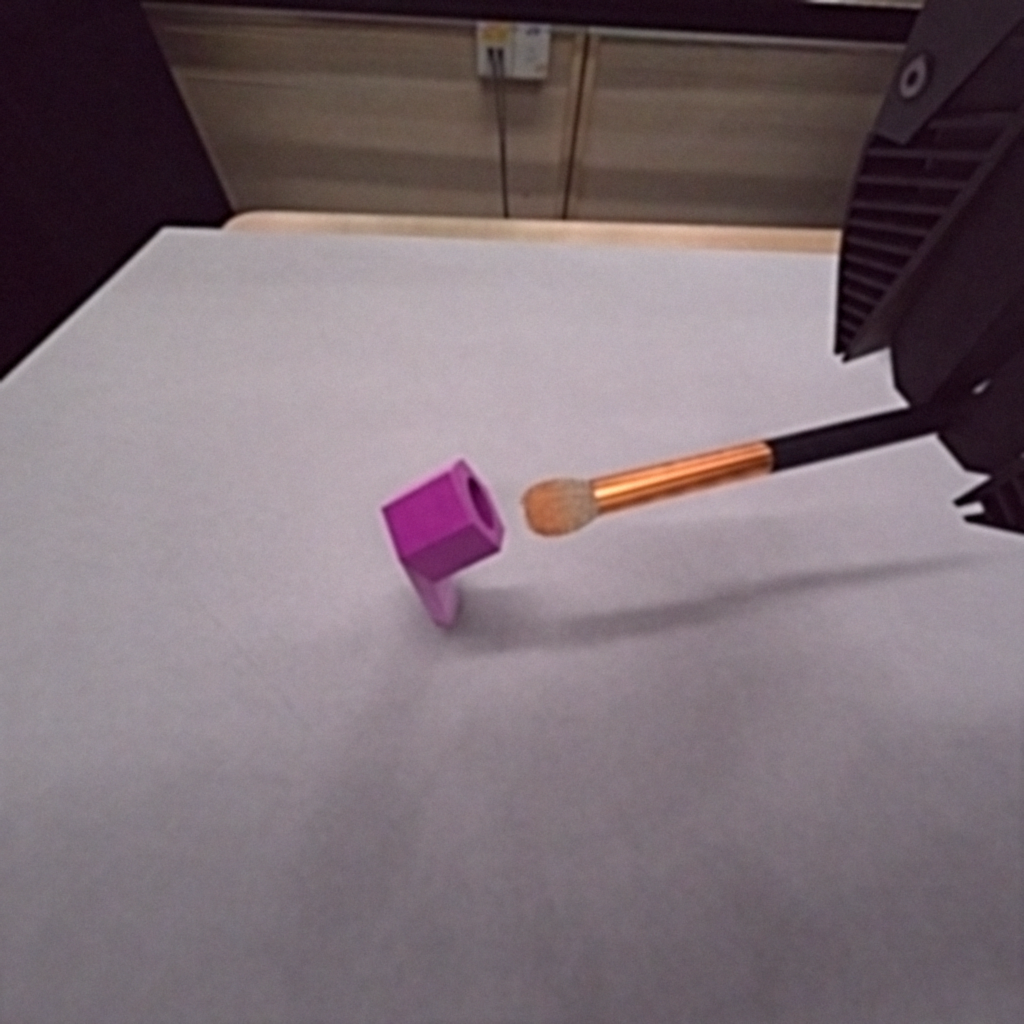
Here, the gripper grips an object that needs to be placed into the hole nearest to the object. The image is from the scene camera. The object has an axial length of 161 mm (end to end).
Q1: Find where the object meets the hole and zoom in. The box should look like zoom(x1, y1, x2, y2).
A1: zoom(340, 330, 690, 680)
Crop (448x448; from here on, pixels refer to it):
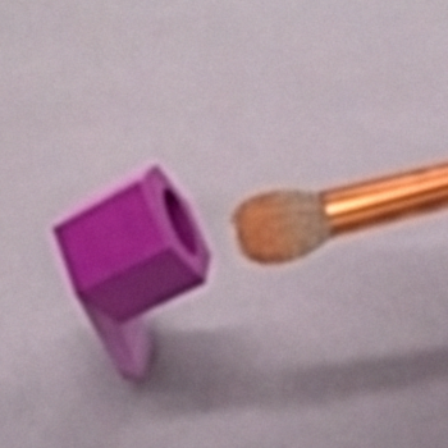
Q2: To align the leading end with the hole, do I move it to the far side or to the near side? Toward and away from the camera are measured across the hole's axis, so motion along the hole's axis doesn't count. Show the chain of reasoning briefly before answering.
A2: Leading end at [231, 236], hole at [180, 221]
Gap along the axis ≈ 7.9 mm
Pushed straight in, it lands at [189, 257]
Its miss has a component of 8.6 px to the near side
Scale that way ≈ 1.67 px/mm
Offset = 8.6 / 1.67 = 5.1 mm
So: Far side
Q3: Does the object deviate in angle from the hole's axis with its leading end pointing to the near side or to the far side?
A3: Near side
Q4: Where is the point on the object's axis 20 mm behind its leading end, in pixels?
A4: [350, 208]
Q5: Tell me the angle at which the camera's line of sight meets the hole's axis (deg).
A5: 74
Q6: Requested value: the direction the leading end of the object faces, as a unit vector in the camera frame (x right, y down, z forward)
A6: [-0.97, 0.23, -0.03]
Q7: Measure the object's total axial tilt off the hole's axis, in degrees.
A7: 19
